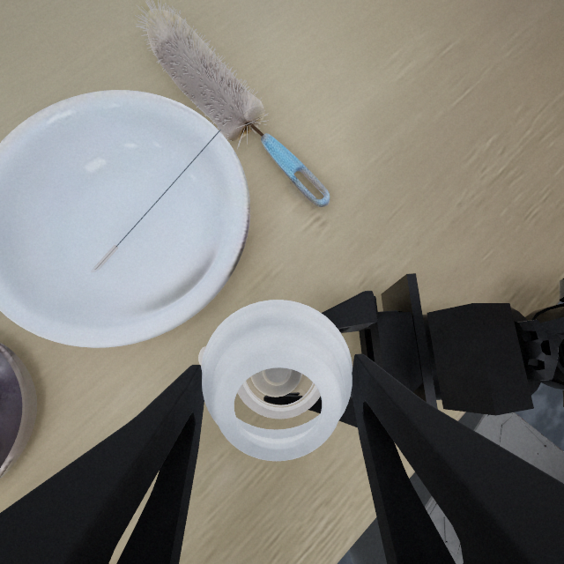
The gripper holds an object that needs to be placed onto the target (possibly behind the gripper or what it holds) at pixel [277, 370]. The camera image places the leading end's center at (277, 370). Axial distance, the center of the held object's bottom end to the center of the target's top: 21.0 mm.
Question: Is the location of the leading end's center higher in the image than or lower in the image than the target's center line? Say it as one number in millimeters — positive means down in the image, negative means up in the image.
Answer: -1

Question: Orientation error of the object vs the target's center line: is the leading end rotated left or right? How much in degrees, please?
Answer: 0 deg

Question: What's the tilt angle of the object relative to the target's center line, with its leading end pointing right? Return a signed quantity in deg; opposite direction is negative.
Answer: 0

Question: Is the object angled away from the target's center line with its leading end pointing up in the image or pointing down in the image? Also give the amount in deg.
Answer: 25 deg up

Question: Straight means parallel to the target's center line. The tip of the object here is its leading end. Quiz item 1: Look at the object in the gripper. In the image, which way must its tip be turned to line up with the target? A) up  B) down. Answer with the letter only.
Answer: B
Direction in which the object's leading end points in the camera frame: [-0.03, -0.20, 0.98]
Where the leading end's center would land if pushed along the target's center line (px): (276, 369)
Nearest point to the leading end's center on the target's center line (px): (278, 372)
